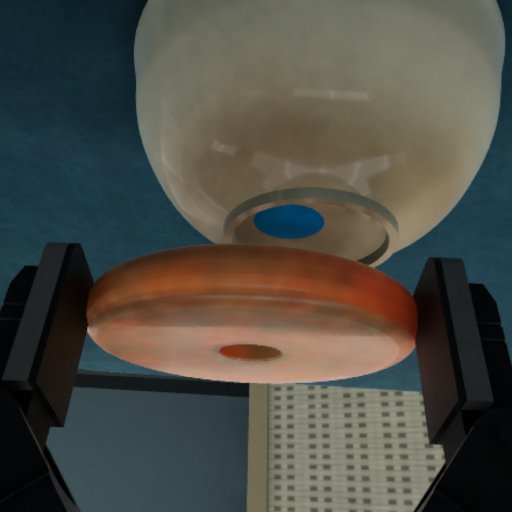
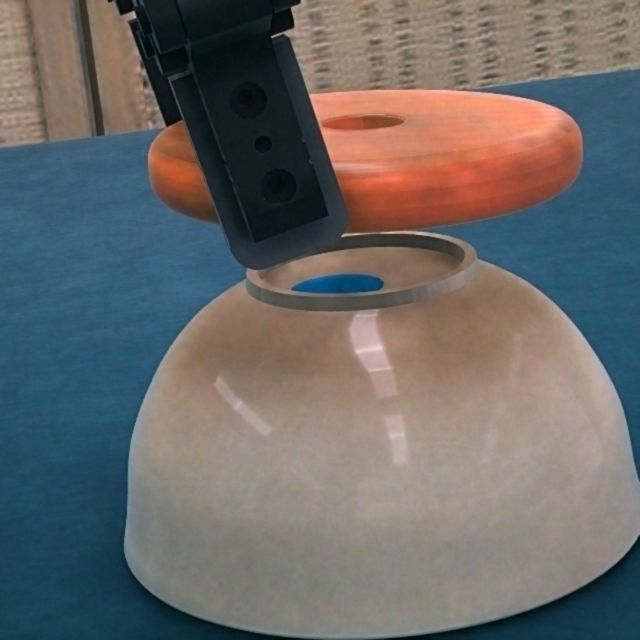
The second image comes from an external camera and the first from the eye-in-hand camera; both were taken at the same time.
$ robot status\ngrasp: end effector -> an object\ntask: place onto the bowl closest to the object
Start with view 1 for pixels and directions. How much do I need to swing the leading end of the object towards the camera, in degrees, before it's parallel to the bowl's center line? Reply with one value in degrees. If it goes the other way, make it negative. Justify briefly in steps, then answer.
If it were straight, the object would be seen about 69° from end-on
It's seen about 71° from end-on
Its rear end leans 71 - 69 = 2° further from the camera, so its leading end points nearer to the camera
Final answer: -2

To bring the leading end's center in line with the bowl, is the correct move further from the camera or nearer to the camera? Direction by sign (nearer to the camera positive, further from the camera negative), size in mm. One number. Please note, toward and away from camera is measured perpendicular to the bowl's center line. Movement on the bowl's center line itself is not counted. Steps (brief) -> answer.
View 1: leading end at (252, 304), bowl at (309, 244)
View 2: leading end at (366, 187), bowl at (360, 261)
Let g be the gap along the axis, d the offset away from view 1's camera, and s the offset to the right in view 1
s ≈ -15.4 mm
In view 1 it looks 17.0 mm out along the axis: 0.89 g + 0.46 d + 0.02 s = 17.0
In view 2 it looks 2.4 mm across the axis (right is positive): 0.98 d - 0.21 s = 2.4
Solving: g = 19.9 mm, d = -0.9 mm
Final answer: -0.9

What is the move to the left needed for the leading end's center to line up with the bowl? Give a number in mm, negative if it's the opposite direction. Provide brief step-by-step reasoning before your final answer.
Leading end at (252, 304), bowl at (309, 244)
Gap along the axis ≈ 20.1 mm
Pushed straight on, it lands at (256, 240)
Its miss has a component of 52.9 px to the left
Scale that way ≈ 3.43 px/mm
Offset = 52.9 / 3.43 = 15.4 mm
Final answer: -15.4

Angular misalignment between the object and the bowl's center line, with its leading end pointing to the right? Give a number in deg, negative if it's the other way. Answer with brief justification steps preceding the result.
Leading end at (252, 304)
10 mm back along its center line: (251, 339)
If it were straight, that would be at (250, 339)
The difference has a component of 0.6 px to the right
At about 3.68 px/mm, that's 0.6 / 3.68 = 0.2 mm
Its rear end leans asin(0.2 / 10) = 1° that way, so its leading end points to the left
Final answer: -1

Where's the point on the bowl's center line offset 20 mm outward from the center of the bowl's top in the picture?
(308, 308)

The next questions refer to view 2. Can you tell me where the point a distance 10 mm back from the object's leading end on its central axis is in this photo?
(364, 140)

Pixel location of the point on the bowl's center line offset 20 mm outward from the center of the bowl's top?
(353, 172)

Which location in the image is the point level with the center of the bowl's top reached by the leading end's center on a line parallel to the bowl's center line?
(373, 280)

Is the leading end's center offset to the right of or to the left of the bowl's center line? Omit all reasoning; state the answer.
Right

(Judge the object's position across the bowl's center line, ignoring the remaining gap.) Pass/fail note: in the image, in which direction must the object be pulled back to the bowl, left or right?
Left
